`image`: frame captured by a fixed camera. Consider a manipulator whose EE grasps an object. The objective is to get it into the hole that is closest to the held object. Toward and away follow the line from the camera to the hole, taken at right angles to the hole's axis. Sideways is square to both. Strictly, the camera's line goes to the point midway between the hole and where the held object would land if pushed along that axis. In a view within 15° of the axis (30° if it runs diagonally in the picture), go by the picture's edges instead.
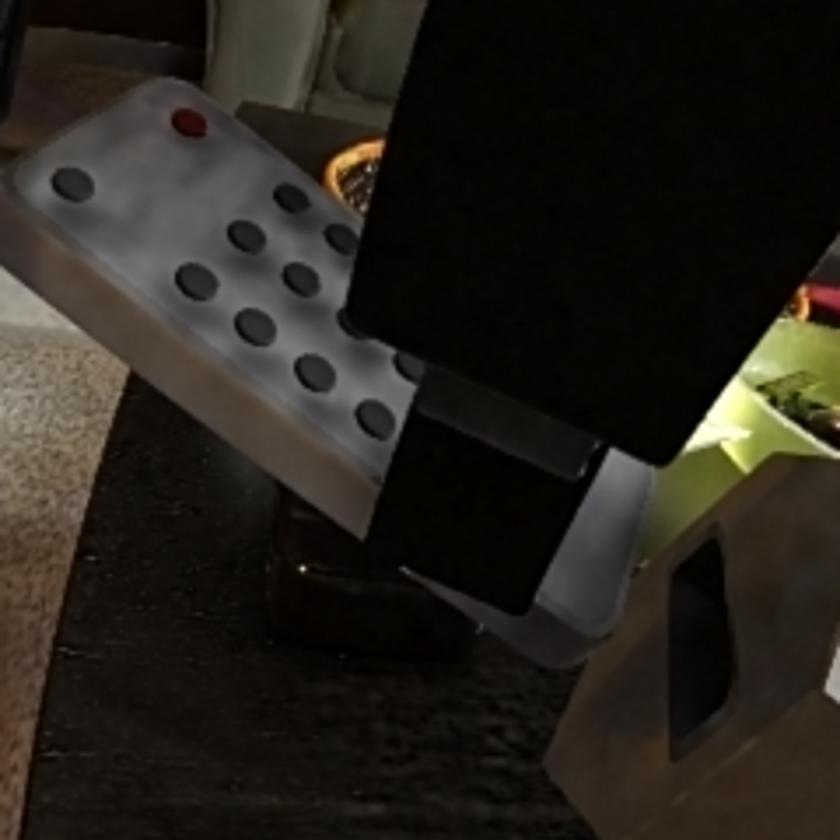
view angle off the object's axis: 72°
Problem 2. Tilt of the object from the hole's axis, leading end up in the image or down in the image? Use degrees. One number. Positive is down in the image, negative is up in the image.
-1
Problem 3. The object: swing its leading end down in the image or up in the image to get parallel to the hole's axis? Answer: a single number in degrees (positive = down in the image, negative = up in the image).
1
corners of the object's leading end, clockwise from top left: [626, 505], [665, 472], [619, 643], [575, 677]
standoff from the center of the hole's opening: 15.0 mm
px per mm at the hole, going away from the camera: 2.8
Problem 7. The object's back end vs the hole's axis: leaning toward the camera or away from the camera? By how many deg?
away, 1°
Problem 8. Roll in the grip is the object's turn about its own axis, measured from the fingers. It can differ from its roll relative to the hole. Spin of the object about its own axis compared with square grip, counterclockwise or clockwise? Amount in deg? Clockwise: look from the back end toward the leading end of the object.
clockwise, 4°
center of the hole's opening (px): [698, 626]
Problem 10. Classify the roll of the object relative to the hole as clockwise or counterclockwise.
clockwise
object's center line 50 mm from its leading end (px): [343, 353]
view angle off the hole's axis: 66°
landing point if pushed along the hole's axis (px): [696, 625]
